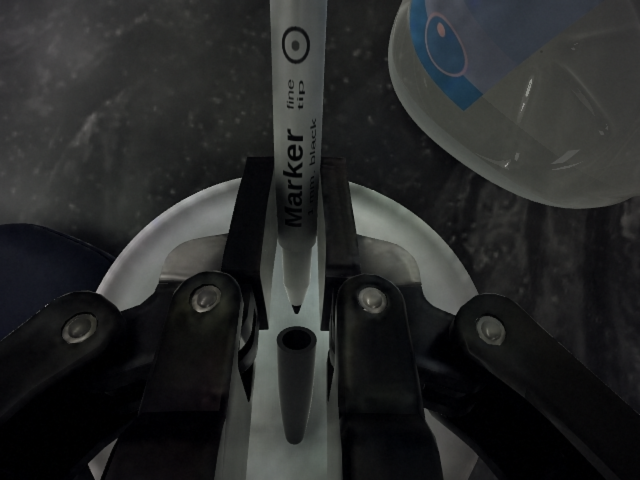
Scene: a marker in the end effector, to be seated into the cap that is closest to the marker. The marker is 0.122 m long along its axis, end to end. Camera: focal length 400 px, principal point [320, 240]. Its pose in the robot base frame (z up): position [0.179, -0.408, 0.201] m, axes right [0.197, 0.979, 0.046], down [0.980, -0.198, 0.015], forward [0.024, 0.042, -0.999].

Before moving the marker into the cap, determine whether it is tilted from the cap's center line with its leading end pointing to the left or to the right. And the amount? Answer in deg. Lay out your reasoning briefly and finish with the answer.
Leading end at [296, 313]
50 mm back along its center line: [297, 195]
If it were straight, that would be at [299, 171]
The difference has a component of 1.4 px to the left
At about 3.76 px/mm, that's 1.4 / 3.76 = 0.4 mm
Its rear end leans asin(0.4 / 50) = 0° that way
So: 0°
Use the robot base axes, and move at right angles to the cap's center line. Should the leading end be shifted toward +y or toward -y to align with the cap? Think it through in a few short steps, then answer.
Move to the right ≈ 0.2 mm, along [0.22, 0.98, -0.01]
Move further from the camera ≈ -9.7 mm, along [-0.45, 0.09, -0.89]
y: 0.2 × 0.98 + -9.7 × 0.09 = -0.7 mm
So: -y
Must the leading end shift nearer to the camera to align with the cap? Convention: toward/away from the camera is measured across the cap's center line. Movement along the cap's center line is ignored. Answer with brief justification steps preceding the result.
Leading end at [296, 313], cap at [296, 339]
Gap along the axis ≈ 3.0 mm
Pushed straight in, it lands at [296, 320]
Its miss has a component of 19.6 px further from the camera
Scale that way ≈ 2.03 px/mm
Offset = 19.6 / 2.03 = 9.7 mm
So: Yes
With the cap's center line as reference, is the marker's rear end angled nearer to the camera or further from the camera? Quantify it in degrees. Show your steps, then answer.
If it were straight, the marker would be seen about 51° from end-on
It's seen about 36° from end-on
Its rear end leans 51 - 36 = 15° nearer to the camera, so its leading end points further from the camera
So: Nearer, 15°
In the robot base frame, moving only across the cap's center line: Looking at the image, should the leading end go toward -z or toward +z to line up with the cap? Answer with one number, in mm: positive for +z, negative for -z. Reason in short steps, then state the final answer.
Move to the right ≈ 0.2 mm, along [0.22, 0.98, -0.01]
Move further from the camera ≈ -9.7 mm, along [-0.45, 0.09, -0.89]
z: 0.2 × -0.01 + -9.7 × -0.89 = 8.6 mm
So: 8.6
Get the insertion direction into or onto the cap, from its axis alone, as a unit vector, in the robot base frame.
[0.86, -0.20, -0.46]
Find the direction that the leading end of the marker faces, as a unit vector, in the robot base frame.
[0.71, -0.16, -0.68]
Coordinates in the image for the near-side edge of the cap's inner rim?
[296, 350]
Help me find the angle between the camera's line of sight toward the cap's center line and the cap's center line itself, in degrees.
48°
